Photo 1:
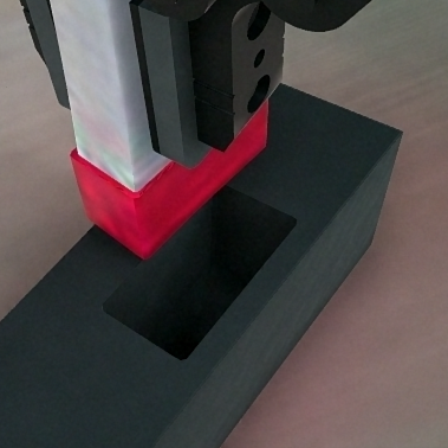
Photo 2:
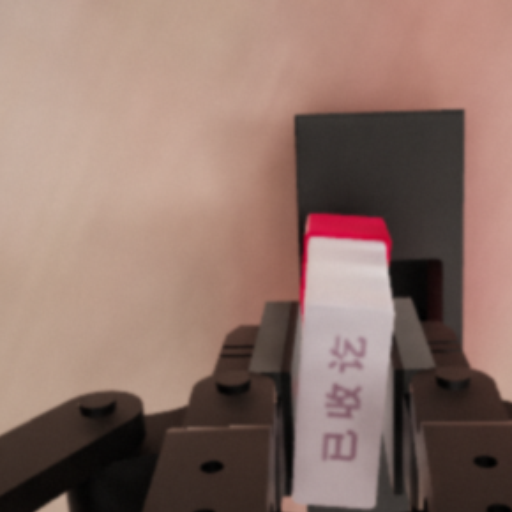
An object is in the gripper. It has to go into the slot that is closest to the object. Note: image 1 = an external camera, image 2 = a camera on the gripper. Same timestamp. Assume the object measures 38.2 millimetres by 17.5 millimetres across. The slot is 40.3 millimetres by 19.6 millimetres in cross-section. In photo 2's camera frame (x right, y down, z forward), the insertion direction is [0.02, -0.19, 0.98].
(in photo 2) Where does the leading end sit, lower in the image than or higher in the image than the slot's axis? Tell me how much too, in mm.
Higher, 12.2 mm
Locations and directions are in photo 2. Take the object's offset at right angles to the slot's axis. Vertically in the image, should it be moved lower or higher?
Lower
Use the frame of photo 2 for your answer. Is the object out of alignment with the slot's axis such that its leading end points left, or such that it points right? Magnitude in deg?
0 degrees
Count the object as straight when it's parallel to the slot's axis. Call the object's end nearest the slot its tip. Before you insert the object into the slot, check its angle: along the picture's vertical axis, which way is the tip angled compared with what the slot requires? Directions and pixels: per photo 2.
Up
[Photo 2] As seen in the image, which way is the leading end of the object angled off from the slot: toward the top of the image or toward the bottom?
top
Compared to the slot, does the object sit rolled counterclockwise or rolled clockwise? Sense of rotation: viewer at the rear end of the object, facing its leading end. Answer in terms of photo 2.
Clockwise
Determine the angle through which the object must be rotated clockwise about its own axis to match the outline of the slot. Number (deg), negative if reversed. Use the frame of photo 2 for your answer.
-6
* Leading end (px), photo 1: [176, 180]
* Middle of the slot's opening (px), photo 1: [201, 263]
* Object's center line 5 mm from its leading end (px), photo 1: [175, 165]
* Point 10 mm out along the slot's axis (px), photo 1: [201, 232]
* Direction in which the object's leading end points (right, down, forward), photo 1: [0.22, 0.60, 0.77]
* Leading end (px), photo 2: [338, 295]
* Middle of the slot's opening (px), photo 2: [401, 342]
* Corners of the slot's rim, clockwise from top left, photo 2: [358, 260], [442, 258], [442, 422], [361, 423]
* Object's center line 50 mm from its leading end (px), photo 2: [341, 376]
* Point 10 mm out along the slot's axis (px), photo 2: [405, 354]
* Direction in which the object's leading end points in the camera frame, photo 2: [0.03, -0.27, 0.96]
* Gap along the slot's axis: 3.4 mm
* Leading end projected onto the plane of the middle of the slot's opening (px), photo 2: [338, 292]
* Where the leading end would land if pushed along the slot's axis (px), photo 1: [176, 191]
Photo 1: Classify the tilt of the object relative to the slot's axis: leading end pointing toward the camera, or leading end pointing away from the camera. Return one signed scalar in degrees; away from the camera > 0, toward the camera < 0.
4
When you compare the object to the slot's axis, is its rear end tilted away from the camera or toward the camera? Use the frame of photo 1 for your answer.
Toward
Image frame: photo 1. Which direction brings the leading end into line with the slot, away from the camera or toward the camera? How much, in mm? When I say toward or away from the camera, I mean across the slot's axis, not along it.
Toward, 18.7 mm
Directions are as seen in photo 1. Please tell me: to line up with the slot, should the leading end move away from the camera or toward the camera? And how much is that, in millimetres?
Toward, 18.7 mm
